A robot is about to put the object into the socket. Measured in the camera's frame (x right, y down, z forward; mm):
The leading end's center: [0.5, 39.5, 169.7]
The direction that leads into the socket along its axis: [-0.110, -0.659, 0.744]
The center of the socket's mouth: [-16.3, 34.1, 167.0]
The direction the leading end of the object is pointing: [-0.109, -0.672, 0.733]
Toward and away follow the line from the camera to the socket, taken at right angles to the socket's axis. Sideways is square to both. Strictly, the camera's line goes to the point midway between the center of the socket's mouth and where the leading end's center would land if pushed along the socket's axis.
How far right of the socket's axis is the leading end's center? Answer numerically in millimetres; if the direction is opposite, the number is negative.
16.4
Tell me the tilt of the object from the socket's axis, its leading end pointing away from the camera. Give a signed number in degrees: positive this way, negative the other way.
-1
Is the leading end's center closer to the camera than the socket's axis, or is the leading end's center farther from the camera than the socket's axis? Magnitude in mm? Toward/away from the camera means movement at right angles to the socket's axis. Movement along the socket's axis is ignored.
6.2 mm farther
